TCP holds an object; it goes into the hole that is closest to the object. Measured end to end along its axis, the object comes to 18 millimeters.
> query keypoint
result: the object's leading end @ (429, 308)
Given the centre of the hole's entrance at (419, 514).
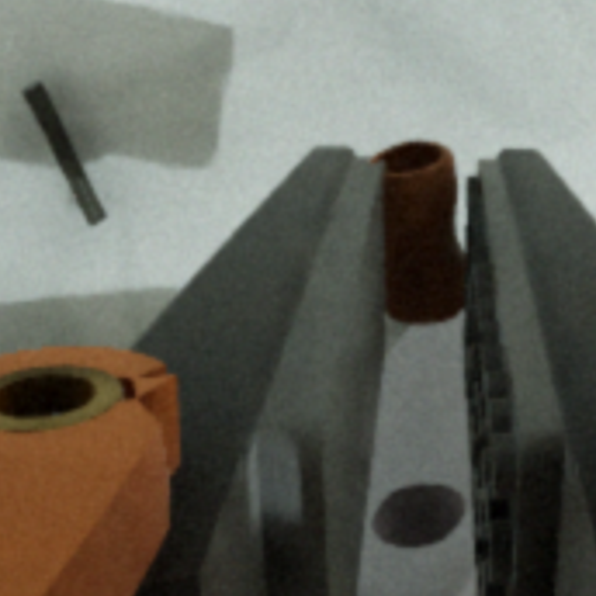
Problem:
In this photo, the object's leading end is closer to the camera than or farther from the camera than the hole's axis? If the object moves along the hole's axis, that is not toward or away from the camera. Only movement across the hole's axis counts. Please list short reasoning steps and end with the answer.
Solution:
Leading end at (429, 308), hole at (419, 514)
Gap along the axis ≈ 24.9 mm
Pushed straight in, it lands at (455, 483)
Its miss has a component of 25.1 px farther from the camera
Scale that way ≈ 5.98 px/mm
Offset = 25.1 / 5.98 = 4.2 mm
Answer: farther
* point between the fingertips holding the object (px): (424, 261)
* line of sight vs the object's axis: 55°
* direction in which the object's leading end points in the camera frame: [0.09, 0.81, 0.58]
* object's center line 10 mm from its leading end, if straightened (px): (417, 224)
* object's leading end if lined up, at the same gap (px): (388, 338)
